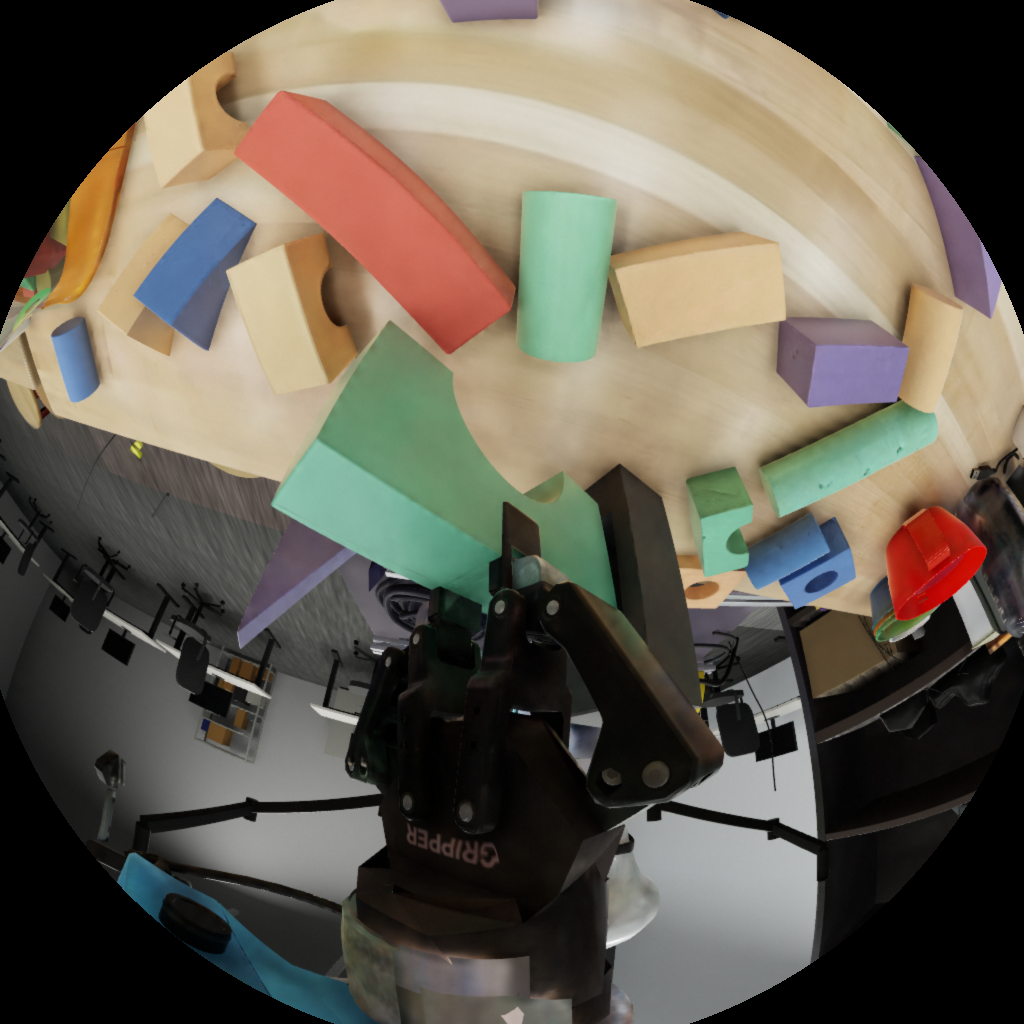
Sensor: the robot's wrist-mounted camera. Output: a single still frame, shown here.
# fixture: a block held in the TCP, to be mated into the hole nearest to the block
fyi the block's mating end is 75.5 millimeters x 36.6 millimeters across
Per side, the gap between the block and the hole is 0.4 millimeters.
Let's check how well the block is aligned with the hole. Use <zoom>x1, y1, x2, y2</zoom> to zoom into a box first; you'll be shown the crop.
<zoom>190, 180, 730, 720</zoom>
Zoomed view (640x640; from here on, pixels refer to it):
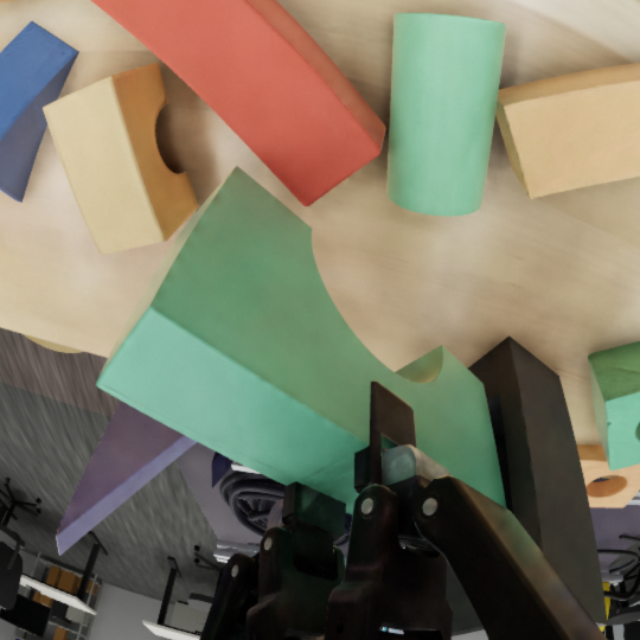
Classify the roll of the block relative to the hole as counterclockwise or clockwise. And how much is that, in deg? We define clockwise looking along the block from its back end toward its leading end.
Counterclockwise, 1°
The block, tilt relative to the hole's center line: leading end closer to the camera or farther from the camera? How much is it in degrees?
Farther, 13°
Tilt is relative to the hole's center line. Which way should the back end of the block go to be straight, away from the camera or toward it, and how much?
Away from the camera, 13 degrees.
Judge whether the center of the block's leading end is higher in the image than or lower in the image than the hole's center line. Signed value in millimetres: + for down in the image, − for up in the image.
0
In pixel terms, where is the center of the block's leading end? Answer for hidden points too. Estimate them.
(463,462)
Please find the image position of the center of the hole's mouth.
(477,471)
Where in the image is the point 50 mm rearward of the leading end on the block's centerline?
(394,416)
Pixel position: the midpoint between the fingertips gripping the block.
(351,415)
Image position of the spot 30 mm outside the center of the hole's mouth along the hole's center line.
(430,446)
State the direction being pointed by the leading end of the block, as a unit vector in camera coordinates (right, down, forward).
[0.66, 0.47, 0.59]
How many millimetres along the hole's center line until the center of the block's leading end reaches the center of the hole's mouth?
10 mm
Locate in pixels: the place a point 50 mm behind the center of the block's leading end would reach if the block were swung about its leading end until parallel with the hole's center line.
(376,416)
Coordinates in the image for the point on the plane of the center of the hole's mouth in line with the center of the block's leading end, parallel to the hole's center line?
(477,470)
